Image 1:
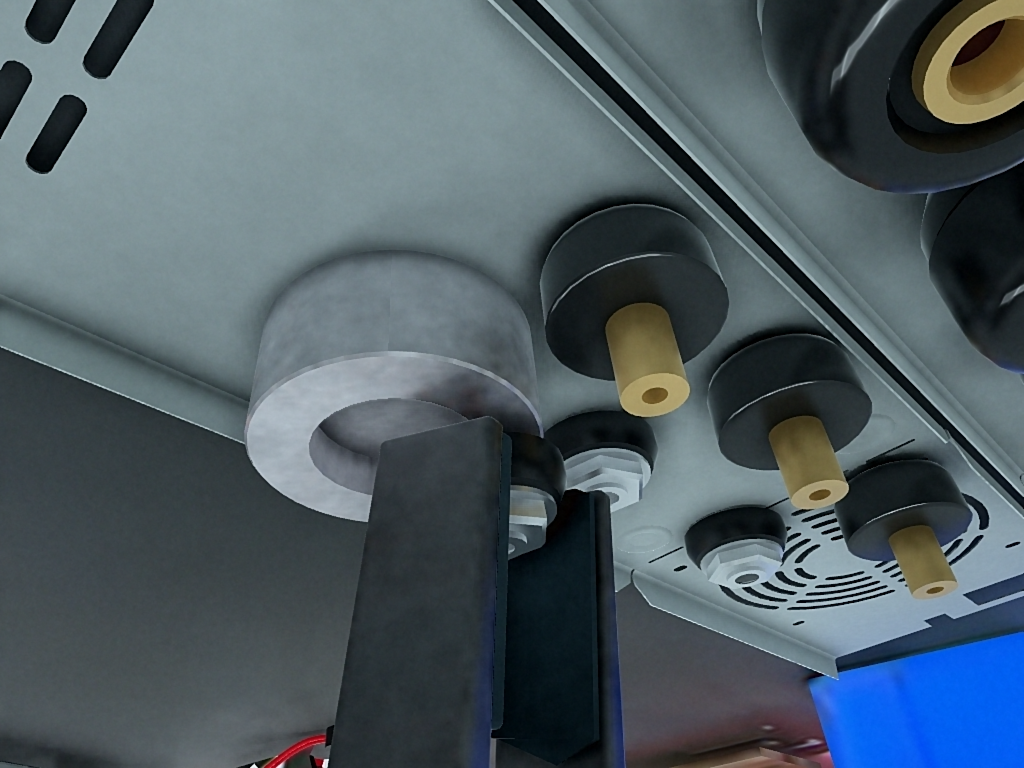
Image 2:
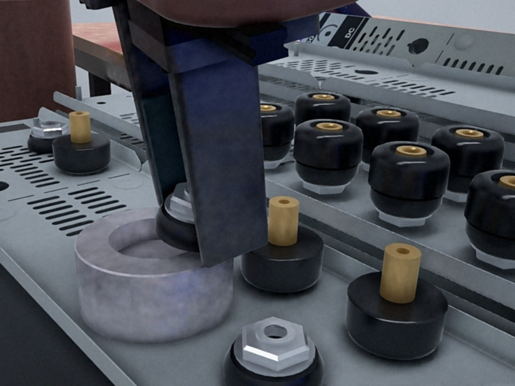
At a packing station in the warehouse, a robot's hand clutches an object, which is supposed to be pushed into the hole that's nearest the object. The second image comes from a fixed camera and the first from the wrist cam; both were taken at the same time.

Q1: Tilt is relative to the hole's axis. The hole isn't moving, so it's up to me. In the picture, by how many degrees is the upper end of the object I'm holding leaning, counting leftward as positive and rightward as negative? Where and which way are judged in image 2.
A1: -3°

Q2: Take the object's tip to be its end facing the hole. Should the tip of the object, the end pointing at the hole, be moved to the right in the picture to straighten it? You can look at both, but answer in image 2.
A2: Yes

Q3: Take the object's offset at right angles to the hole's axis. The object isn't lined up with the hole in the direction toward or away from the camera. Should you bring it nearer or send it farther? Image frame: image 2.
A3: Farther

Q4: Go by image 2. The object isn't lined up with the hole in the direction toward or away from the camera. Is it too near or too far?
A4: Too near

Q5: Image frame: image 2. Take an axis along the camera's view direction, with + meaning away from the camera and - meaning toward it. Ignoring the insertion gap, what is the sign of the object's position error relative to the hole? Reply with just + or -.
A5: -

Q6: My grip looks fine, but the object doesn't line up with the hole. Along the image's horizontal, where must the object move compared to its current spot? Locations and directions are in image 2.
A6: To the left of it.

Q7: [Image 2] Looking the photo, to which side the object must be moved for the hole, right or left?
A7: Left

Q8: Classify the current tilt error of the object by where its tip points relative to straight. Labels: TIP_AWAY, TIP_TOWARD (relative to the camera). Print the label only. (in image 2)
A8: TIP_AWAY

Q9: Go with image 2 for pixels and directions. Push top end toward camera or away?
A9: away

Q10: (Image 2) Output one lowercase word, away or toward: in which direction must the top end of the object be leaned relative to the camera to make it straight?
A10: away
